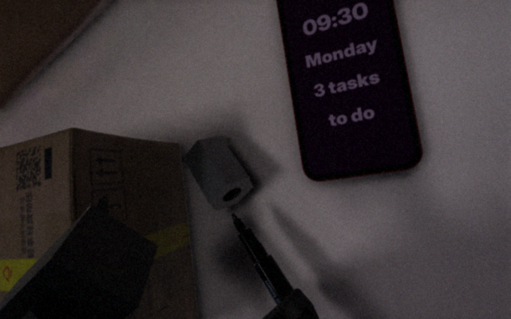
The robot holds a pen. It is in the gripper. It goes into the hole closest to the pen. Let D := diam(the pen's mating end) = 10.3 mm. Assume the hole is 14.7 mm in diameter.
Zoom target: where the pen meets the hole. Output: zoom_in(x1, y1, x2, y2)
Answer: zoom_in(180, 160, 290, 270)
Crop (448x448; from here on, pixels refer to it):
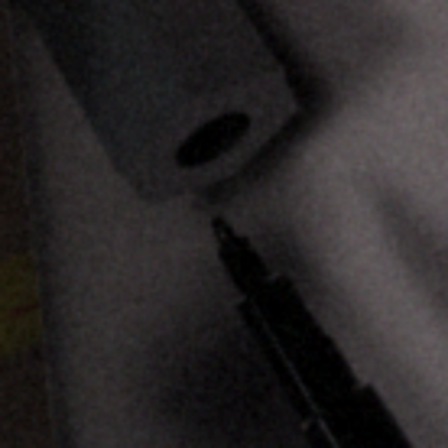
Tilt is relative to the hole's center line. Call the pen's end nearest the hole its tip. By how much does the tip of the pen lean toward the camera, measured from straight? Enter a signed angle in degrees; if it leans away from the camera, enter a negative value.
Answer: 8°
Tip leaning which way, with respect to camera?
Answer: Toward the camera.
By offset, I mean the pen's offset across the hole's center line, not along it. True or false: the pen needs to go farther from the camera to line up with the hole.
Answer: False
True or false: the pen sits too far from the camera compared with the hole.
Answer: True
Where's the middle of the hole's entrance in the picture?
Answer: (213, 140)
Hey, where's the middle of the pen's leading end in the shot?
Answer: (214, 217)
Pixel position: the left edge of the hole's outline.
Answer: (176, 163)
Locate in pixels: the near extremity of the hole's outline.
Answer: (204, 123)
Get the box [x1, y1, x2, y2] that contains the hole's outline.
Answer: [175, 111, 250, 167]
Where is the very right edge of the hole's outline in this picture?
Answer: (250, 116)
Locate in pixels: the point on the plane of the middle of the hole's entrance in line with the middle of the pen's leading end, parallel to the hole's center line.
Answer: (185, 171)
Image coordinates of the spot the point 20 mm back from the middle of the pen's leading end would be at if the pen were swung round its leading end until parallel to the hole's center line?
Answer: (274, 315)
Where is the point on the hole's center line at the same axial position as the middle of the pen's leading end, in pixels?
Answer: (242, 186)
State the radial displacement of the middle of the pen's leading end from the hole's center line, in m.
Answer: 0.0083 m
